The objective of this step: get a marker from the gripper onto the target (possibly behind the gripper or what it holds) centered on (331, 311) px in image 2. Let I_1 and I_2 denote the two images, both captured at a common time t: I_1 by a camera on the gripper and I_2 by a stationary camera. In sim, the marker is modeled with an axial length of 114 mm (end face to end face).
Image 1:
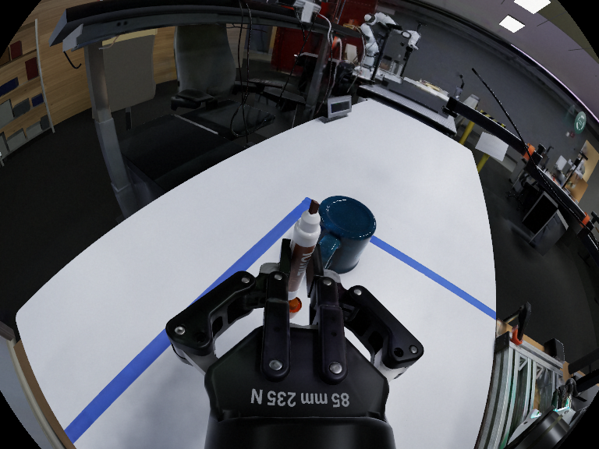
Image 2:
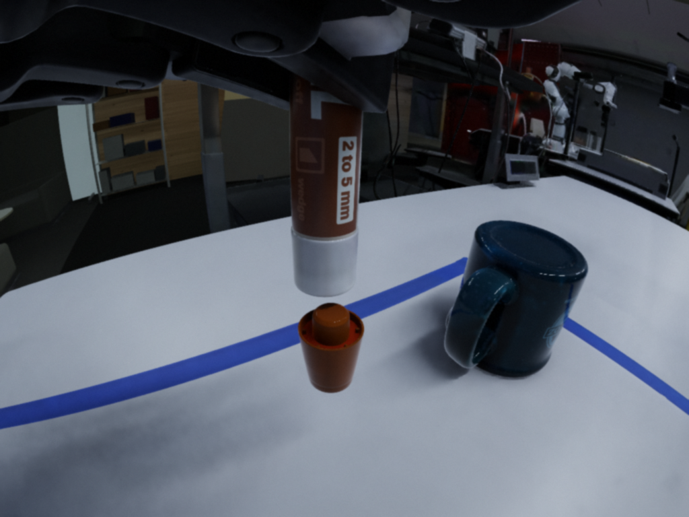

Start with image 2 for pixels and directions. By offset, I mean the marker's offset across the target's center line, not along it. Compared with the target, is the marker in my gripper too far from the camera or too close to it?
It's too far from the camera.
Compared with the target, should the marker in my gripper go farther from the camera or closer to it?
It should go closer to the camera.
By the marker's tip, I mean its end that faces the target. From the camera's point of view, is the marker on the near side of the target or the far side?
The far side.
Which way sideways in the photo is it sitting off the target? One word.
left
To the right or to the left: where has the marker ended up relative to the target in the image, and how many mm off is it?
To the left, 1.8 mm
